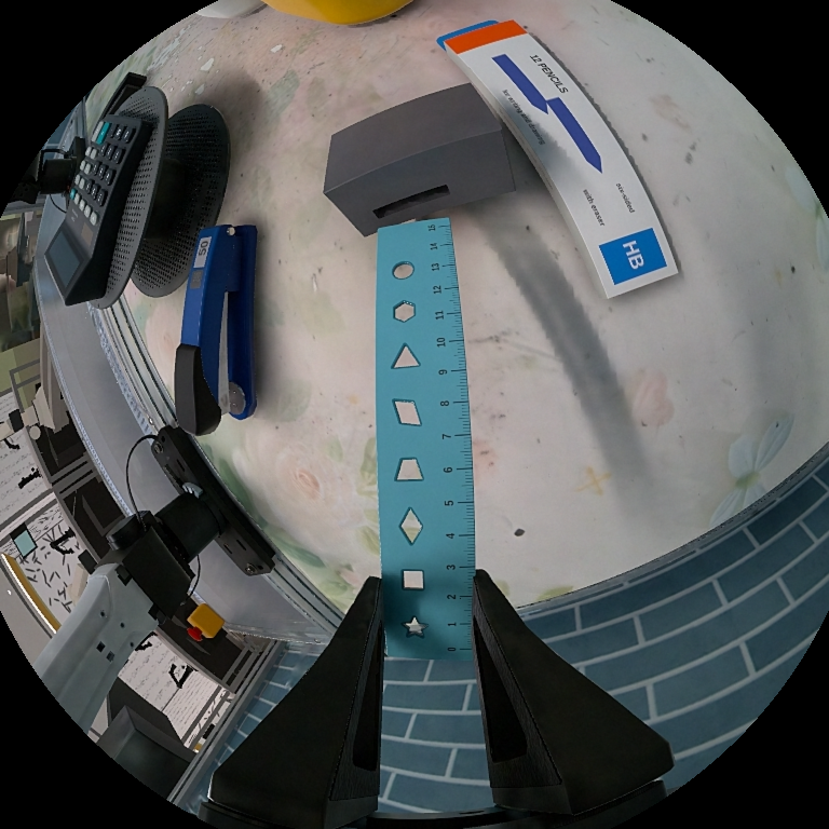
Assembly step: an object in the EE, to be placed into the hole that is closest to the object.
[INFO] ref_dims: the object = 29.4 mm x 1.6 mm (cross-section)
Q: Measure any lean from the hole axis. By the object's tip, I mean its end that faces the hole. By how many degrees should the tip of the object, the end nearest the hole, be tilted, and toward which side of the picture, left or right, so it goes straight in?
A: 4° to the left

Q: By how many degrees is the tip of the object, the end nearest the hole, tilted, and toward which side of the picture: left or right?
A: 4° to the right

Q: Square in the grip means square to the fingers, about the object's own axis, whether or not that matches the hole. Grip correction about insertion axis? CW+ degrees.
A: +11°

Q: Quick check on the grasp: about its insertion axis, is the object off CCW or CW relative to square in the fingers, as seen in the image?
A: CCW

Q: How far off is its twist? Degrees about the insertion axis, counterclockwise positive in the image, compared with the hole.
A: -11

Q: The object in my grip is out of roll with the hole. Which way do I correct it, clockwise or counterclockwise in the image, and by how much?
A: Counterclockwise, by 11°.

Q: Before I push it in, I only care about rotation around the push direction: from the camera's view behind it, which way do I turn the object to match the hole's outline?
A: Counterclockwise
